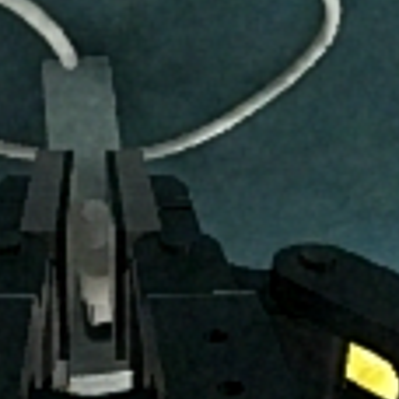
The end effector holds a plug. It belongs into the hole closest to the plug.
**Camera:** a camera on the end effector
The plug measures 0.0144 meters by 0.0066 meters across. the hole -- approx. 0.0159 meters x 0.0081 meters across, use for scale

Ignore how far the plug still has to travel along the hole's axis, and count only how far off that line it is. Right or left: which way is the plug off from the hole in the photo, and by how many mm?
Left, 1.5 mm

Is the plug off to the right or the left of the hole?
It's off to the left.

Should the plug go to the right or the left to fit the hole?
It should go to the right.

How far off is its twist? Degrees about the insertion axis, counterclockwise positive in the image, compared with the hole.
+8

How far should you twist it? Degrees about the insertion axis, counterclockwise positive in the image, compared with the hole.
-8

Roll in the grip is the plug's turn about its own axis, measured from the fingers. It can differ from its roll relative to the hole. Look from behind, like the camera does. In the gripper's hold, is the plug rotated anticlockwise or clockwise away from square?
It's rotated anticlockwise by 13 degrees.

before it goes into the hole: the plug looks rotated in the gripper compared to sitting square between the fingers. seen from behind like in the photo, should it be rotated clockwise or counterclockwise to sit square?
clockwise

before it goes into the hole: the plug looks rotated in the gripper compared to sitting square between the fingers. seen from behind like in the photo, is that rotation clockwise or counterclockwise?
counterclockwise
